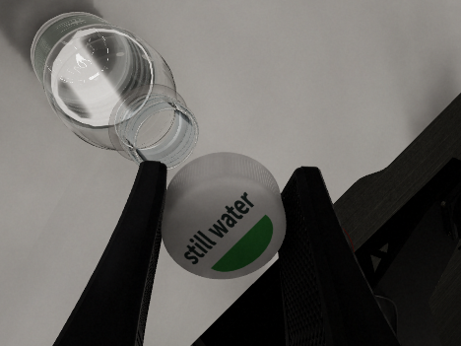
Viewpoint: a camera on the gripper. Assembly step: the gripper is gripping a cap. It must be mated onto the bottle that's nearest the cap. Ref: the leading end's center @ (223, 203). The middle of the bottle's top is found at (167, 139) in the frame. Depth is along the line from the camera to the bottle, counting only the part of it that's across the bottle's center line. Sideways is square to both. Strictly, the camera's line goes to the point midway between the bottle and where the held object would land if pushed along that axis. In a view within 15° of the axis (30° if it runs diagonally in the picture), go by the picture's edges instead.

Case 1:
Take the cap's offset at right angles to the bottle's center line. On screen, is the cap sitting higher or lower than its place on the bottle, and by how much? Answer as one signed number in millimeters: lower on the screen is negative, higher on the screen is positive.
-1.8 mm

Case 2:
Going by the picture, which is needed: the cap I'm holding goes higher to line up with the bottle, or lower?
higher

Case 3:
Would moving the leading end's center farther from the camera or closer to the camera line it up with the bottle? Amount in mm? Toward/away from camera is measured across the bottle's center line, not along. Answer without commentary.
Closer, 1.9 mm

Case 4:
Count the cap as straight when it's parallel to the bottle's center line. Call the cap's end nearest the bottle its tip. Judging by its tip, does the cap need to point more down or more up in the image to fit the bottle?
down

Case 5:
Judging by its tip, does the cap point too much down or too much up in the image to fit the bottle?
up

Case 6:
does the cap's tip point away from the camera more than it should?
yes

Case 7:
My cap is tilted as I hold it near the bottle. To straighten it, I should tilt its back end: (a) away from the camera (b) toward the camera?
a

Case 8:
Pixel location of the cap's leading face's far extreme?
(254, 241)

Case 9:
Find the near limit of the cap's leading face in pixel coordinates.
(189, 161)

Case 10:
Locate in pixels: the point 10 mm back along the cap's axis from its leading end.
(224, 226)

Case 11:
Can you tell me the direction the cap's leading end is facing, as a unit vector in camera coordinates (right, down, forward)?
[-0.08, -0.35, 0.93]

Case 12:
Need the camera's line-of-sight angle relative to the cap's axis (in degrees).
35 degrees

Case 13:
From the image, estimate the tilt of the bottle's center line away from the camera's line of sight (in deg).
30 degrees

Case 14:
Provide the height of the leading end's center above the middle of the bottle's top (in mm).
42.0 mm

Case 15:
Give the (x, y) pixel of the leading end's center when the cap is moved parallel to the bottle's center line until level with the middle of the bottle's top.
(166, 146)

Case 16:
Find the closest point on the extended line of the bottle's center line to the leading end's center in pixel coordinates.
(224, 194)
